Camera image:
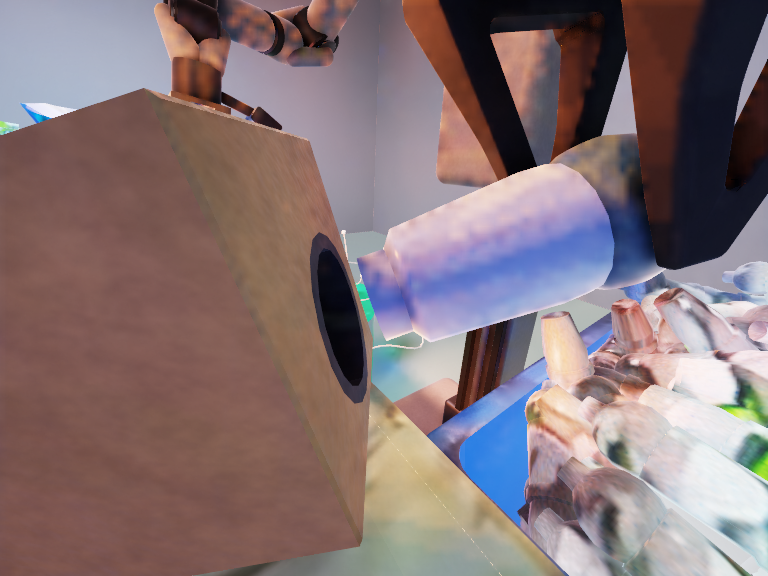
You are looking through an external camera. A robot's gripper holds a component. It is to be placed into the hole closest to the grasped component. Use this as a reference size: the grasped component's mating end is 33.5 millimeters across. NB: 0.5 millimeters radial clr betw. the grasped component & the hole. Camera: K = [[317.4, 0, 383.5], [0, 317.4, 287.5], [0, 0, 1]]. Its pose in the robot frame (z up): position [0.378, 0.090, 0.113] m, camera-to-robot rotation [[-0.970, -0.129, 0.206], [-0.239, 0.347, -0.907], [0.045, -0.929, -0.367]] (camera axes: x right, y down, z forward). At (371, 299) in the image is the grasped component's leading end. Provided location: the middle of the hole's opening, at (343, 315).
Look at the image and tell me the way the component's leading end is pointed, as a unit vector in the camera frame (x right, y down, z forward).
[-0.94, 0.34, 0.00]
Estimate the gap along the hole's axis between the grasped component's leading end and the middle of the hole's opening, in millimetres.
7.5
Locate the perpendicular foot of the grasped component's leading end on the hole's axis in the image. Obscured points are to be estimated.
(373, 308)
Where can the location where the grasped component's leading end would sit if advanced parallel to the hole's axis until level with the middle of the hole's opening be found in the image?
(343, 306)
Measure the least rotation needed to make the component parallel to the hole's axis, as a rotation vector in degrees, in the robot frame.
[-1, -4, -7]
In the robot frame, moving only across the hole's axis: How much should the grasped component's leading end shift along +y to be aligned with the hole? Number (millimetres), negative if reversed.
2.6
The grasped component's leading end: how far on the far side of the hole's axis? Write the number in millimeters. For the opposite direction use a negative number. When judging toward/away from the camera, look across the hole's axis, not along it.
2.0
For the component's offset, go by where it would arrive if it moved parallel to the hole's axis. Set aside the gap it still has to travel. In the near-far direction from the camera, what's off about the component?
It's too far from the camera.
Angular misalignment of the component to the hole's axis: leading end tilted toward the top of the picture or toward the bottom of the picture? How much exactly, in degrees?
6.2° down
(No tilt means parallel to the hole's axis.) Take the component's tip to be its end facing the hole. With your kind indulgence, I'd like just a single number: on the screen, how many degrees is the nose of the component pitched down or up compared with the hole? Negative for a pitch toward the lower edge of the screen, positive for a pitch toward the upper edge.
-6.2°
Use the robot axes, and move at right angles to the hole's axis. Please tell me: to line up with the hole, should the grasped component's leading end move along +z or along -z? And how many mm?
1.3 mm -z
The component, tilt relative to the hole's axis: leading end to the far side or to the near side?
near side
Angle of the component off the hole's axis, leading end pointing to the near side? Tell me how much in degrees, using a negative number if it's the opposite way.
5.0
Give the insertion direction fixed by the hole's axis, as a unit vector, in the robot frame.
[0.92, 0.23, -0.30]
